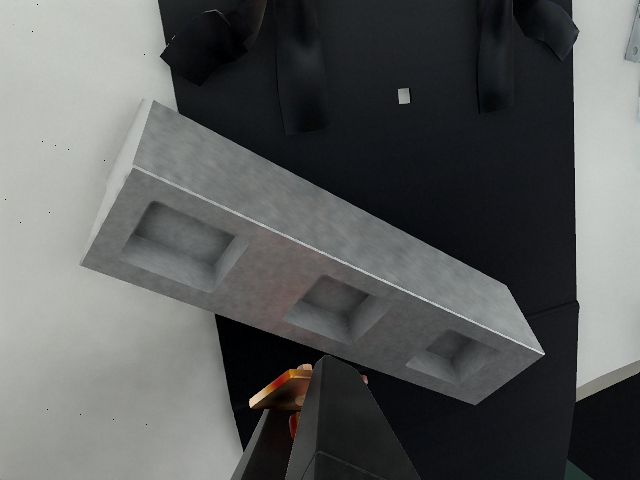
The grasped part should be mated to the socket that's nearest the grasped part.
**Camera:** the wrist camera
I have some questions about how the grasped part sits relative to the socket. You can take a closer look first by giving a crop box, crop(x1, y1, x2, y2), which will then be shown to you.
crop(130, 120, 490, 480)
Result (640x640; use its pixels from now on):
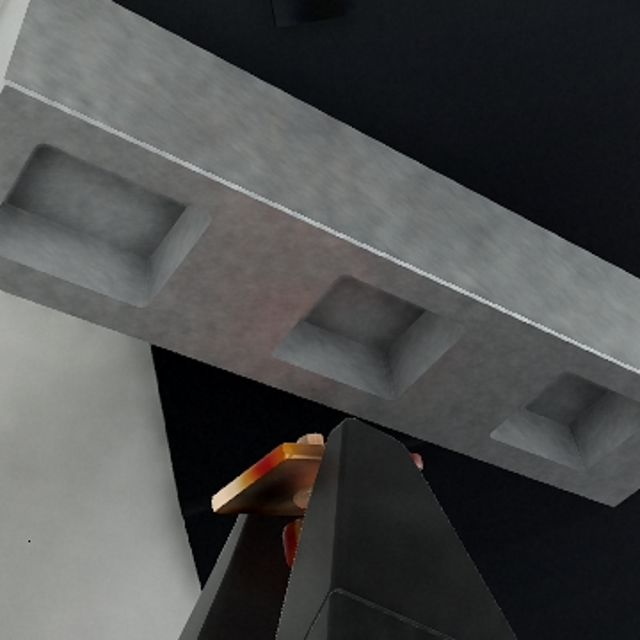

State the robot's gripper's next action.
Tilt the grasped part's rear end 3.5 deg left and 14.9 deg closer to the camera, pivoting on its leading end. Move the grasped part 11.5 mm right. Then guide it straight in.
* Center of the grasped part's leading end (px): (310, 438)
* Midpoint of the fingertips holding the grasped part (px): (325, 478)
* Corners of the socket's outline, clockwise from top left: (341, 272), (470, 328), (393, 401), (268, 355)
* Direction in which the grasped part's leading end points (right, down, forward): [-0.20, -0.79, 0.57]
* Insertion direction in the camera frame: [-0.11, -0.63, 0.77]
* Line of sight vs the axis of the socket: 48.2 deg
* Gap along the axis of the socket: 17.2 mm
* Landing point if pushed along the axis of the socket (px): (300, 352)
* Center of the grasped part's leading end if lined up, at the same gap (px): (385, 426)
